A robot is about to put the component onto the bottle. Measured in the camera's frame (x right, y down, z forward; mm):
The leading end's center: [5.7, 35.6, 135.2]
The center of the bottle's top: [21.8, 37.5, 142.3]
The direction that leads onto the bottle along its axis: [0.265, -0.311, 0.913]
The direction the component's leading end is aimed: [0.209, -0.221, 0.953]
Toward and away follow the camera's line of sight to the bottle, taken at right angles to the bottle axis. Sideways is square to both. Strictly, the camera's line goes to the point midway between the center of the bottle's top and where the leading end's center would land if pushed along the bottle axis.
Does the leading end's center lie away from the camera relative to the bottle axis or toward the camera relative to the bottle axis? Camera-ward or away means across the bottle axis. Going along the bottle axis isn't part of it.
Toward

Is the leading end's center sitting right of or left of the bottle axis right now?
Left

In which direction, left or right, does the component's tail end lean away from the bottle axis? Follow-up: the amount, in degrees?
Right, 2°

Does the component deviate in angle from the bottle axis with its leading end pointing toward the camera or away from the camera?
Away
